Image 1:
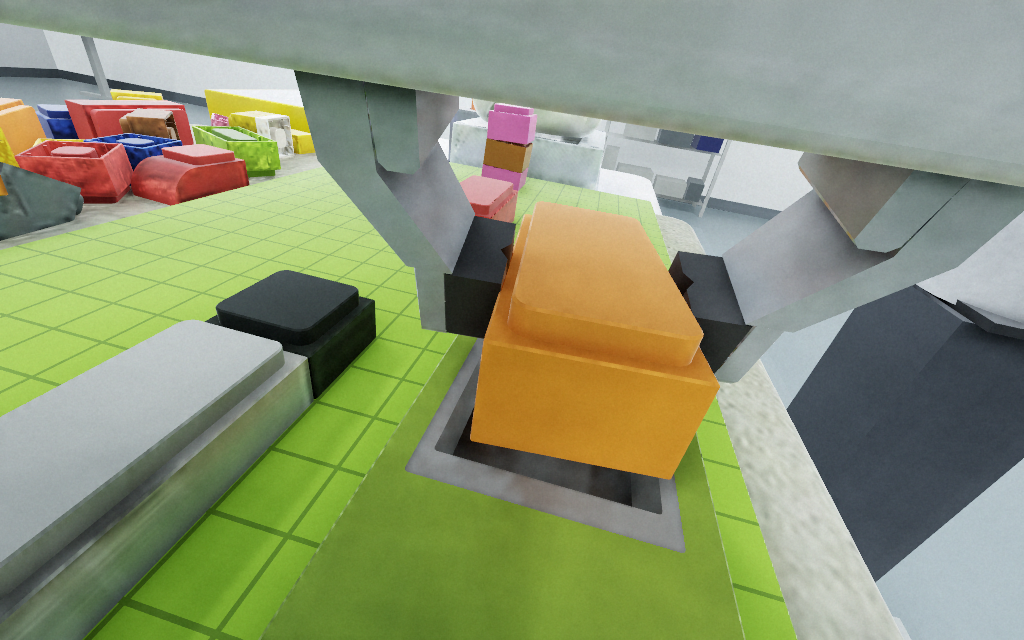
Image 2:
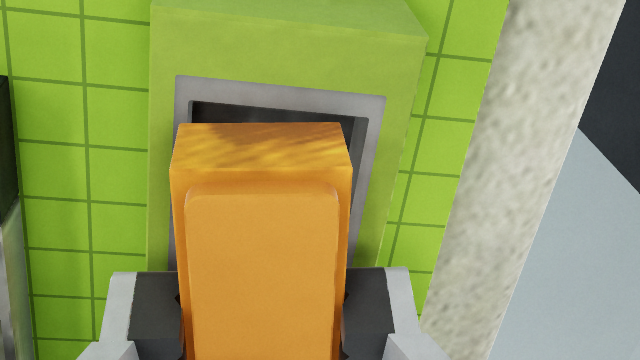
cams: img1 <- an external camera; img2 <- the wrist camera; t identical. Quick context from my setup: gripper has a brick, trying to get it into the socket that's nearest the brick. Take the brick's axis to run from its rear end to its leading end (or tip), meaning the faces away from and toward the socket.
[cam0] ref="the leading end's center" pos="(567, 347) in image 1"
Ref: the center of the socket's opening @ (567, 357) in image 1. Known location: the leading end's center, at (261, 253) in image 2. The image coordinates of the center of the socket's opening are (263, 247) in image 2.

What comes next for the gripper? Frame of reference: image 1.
Turn the brick 6° clockwise, as seen from its rear end. Then push it straight in.
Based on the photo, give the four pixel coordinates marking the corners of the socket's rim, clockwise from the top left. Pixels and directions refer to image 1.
(520, 279), (639, 306), (662, 515), (433, 449)
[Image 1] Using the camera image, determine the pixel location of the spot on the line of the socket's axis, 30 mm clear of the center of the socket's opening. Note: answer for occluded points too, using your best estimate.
(600, 229)
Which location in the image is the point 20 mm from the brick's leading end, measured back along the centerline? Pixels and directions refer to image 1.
(590, 265)
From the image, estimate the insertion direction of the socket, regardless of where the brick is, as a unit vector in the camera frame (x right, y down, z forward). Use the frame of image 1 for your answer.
[-0.14, 0.85, 0.52]
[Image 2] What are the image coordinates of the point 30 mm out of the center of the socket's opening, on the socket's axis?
(264, 343)
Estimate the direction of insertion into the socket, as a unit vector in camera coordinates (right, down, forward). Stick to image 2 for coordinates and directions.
[-0.08, -0.51, 0.86]
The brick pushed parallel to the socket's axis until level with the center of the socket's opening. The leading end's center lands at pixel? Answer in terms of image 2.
(261, 247)
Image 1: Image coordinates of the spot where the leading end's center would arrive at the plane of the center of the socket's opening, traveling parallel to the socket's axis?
(565, 356)
